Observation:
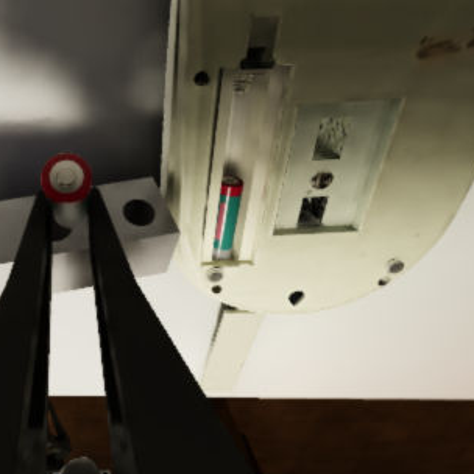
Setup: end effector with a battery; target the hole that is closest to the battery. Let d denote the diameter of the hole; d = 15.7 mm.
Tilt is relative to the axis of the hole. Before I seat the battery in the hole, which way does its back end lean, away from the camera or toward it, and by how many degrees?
Toward the camera, by 24 degrees.

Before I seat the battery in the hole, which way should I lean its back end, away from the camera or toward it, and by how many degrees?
Away from the camera, by 24 degrees.

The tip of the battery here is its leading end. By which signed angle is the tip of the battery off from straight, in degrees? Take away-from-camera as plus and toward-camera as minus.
+24°

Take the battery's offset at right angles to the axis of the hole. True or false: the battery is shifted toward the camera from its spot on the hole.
True

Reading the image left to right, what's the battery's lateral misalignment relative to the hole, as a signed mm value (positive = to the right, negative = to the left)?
+6.9 mm

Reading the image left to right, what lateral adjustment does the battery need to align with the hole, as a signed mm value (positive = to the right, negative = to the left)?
-6.9 mm

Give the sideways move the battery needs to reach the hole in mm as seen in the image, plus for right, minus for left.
-6.9 mm
